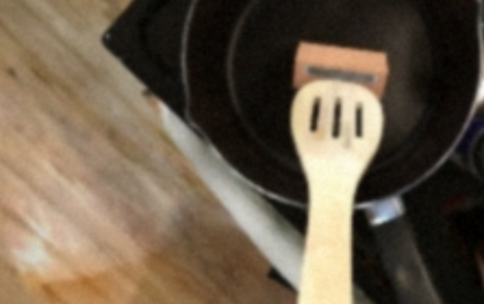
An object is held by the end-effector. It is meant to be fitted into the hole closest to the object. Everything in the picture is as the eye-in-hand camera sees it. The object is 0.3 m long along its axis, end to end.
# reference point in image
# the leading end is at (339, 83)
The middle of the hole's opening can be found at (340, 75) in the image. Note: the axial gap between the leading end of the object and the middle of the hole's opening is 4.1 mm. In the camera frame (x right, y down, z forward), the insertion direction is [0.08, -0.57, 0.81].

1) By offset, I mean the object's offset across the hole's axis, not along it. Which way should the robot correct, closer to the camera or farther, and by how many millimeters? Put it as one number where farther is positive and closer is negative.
-4.7 mm
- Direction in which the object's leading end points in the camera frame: [0.08, -0.58, 0.81]
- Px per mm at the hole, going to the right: 1.4
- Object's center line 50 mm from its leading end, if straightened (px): (337, 123)
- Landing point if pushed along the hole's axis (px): (340, 81)
